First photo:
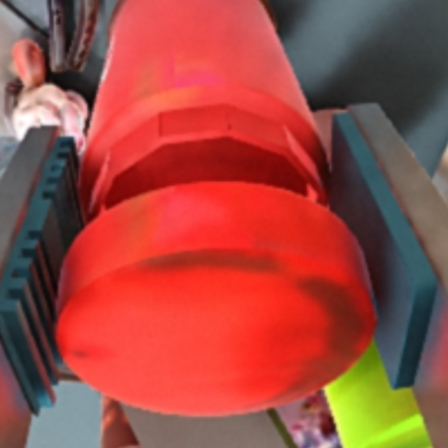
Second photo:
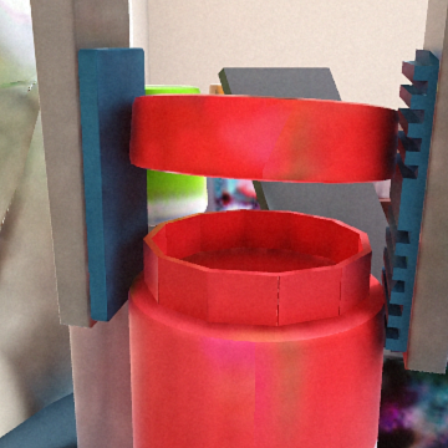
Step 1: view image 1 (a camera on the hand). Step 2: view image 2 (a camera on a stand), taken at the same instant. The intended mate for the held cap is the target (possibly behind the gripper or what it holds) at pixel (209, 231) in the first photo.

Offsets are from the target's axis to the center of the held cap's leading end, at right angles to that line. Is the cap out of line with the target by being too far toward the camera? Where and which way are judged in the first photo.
No
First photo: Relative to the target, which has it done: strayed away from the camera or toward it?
away
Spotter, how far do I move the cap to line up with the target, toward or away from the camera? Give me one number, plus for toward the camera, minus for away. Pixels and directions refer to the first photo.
+1.7 mm
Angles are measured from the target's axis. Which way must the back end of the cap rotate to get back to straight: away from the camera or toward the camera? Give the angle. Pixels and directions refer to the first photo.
Toward the camera, 6°
